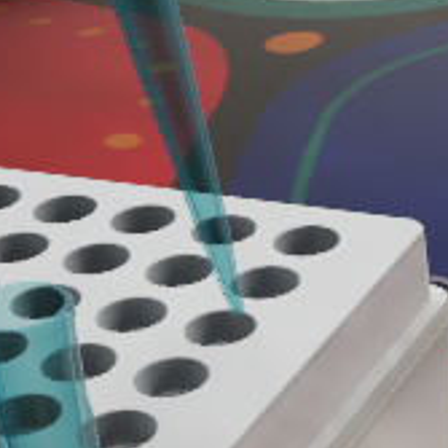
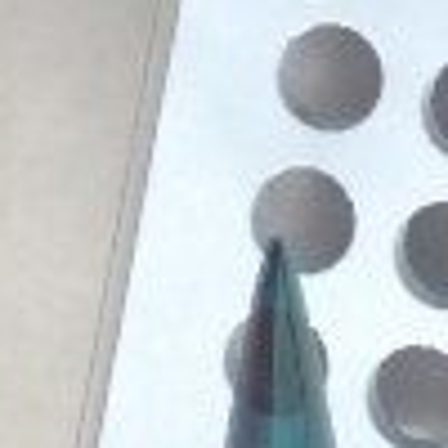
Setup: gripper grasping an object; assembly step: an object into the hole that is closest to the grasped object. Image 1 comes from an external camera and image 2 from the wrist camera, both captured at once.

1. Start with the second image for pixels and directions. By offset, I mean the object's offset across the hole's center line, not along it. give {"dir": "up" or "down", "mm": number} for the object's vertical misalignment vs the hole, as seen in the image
{"dir": "down", "mm": 1.7}

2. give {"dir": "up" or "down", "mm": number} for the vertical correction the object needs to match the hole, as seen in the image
{"dir": "up", "mm": 1.7}

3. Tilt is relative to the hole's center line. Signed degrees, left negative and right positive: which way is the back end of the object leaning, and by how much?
+12°

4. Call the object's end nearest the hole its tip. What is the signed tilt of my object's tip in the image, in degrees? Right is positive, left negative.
-12°

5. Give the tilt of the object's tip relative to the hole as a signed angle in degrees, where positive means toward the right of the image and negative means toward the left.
-12°

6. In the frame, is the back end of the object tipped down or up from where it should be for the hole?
down

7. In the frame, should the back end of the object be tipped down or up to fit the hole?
up

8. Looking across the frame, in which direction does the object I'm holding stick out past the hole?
To the left.

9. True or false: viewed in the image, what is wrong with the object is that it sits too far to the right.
False
